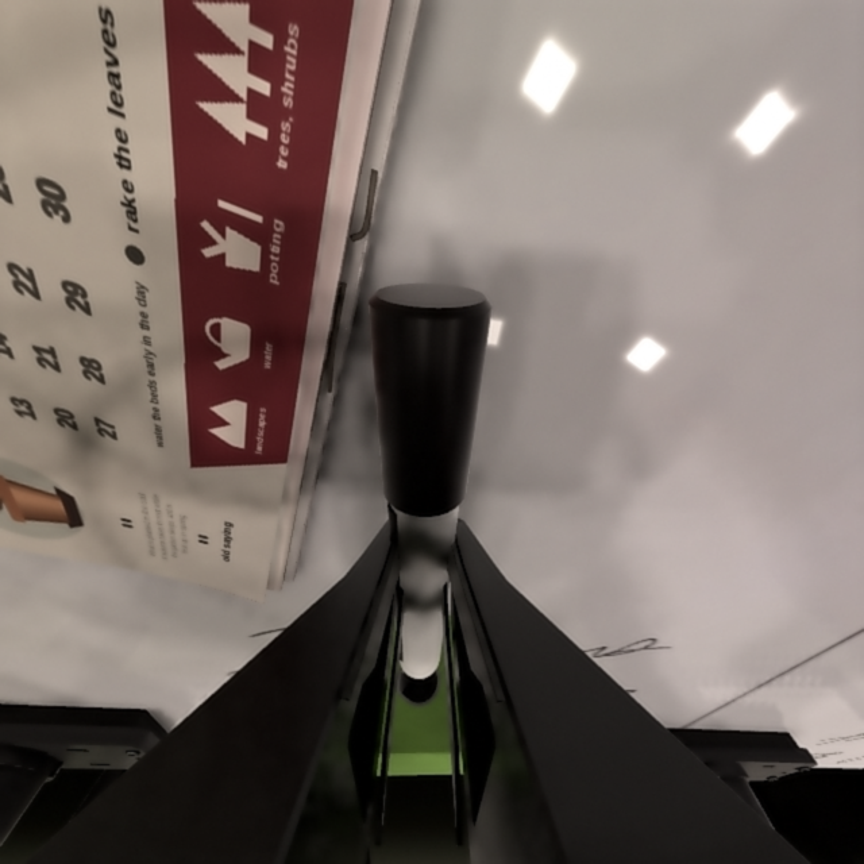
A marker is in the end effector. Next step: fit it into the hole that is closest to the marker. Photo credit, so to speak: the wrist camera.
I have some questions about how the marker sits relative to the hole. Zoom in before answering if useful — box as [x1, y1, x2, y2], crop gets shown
[340, 560, 530, 750]
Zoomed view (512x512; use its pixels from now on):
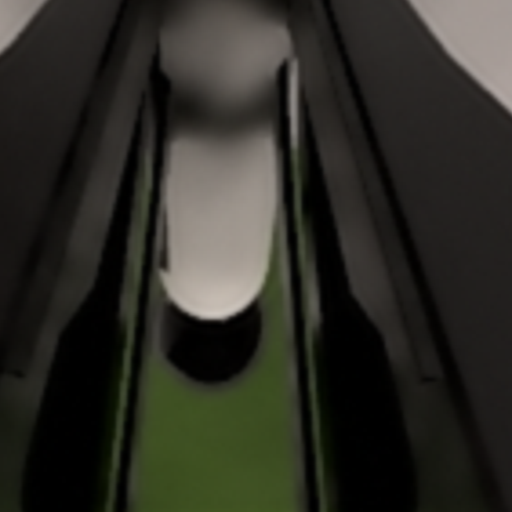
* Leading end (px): (213, 256)
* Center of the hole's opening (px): (209, 321)
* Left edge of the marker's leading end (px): (158, 254)
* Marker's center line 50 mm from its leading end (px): (218, 83)
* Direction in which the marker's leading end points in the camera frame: [-0.04, 0.82, 0.58]
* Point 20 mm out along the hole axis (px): (212, 271)
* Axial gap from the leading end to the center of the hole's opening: 31.7 mm
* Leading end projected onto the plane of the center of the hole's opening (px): (209, 338)
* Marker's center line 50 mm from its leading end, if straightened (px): (221, 70)
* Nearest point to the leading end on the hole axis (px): (213, 238)

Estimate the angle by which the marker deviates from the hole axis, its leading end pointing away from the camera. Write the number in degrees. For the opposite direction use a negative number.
2

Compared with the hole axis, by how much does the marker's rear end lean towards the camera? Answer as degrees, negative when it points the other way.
2

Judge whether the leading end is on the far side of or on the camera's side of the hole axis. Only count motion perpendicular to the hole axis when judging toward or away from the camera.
Camera's side

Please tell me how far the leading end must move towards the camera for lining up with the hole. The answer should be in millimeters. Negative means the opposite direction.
-2.4
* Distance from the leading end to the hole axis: 2.4 mm
